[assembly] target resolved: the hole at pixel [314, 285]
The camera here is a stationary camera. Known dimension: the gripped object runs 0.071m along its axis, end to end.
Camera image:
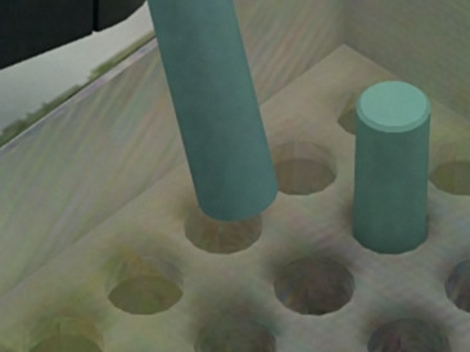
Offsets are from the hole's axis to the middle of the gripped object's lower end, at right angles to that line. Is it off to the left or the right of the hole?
left

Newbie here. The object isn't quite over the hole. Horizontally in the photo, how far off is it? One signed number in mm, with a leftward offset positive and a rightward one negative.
+8 mm

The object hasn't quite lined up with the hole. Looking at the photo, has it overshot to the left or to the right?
It has overshot to the left.

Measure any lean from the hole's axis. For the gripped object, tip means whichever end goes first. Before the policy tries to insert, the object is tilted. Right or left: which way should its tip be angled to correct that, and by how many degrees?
Left, 10 degrees

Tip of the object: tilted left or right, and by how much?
Right by 10°

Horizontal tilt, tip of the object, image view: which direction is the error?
Right

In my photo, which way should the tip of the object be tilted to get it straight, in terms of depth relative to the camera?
Away from the camera

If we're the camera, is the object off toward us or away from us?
toward us

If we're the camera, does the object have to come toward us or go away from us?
away from us
